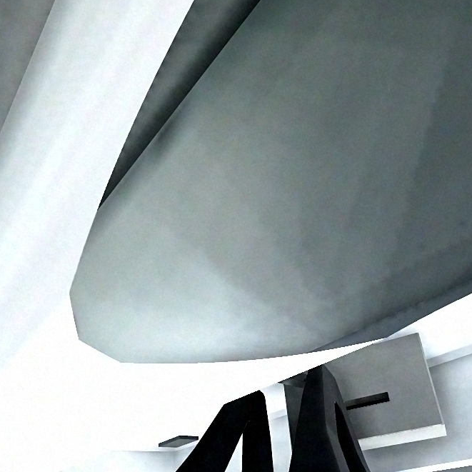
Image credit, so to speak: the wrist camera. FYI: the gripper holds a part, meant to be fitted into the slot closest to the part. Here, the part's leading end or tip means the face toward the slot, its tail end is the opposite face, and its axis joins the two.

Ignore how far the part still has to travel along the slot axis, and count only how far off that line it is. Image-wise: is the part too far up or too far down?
Too far up
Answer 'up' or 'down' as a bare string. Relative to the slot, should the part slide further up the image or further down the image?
down
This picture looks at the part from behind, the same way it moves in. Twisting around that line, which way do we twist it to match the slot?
Counterclockwise.
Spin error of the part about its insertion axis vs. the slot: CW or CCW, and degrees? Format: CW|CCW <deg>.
CW 25.6
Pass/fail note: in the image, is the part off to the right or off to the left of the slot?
Off to the left
